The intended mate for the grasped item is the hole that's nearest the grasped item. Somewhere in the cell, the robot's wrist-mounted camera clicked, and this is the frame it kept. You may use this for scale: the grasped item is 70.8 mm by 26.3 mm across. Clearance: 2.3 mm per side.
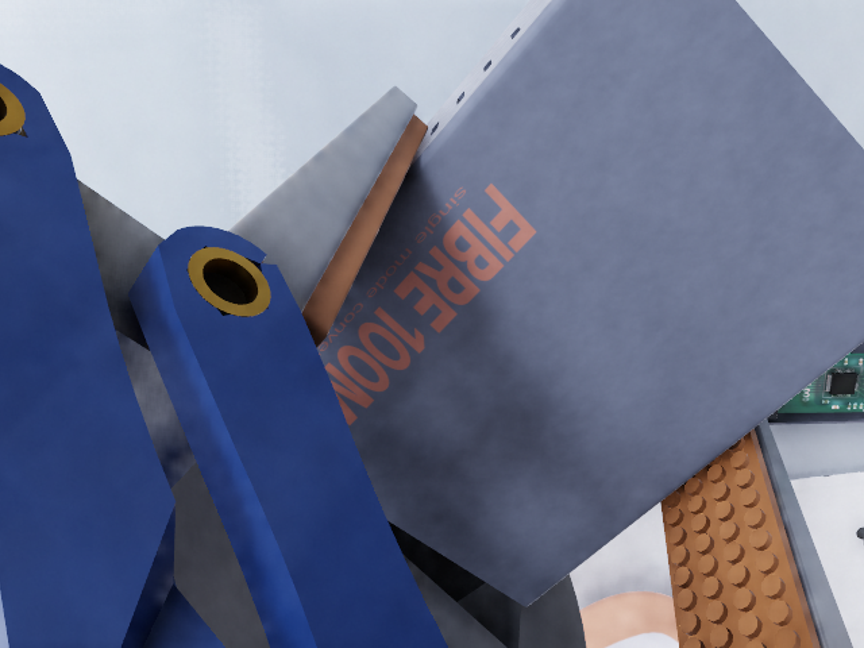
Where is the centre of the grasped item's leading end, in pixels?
(390, 470)

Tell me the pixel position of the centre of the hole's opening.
(404, 495)

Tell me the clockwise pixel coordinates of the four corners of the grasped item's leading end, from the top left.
(253, 331), (520, 514), (529, 609), (207, 407)

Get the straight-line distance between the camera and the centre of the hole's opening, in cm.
15.5 cm

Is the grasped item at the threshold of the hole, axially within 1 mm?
no

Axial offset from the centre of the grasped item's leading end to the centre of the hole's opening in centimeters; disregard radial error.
0.99 cm

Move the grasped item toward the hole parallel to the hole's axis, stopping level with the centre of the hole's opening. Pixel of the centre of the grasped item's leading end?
(356, 497)

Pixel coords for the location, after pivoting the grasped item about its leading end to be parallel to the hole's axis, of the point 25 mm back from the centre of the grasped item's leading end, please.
(485, 395)

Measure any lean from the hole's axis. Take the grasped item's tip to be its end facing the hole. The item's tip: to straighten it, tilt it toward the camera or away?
Toward, by 2°.

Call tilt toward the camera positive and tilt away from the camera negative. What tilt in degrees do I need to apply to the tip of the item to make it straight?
+2°

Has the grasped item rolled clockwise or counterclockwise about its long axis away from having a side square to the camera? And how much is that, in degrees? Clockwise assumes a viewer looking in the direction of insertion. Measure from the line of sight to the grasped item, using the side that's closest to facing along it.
23° counterclockwise

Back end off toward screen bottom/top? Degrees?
Toward screen top, 5°

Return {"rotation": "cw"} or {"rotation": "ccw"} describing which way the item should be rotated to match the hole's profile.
{"rotation": "cw"}

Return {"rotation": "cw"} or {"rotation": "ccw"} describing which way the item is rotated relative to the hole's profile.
{"rotation": "ccw"}

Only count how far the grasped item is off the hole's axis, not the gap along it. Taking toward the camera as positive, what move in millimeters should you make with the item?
-14.5 mm

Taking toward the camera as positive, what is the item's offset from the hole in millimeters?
14.5 mm

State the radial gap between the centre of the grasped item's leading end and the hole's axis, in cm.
1.57
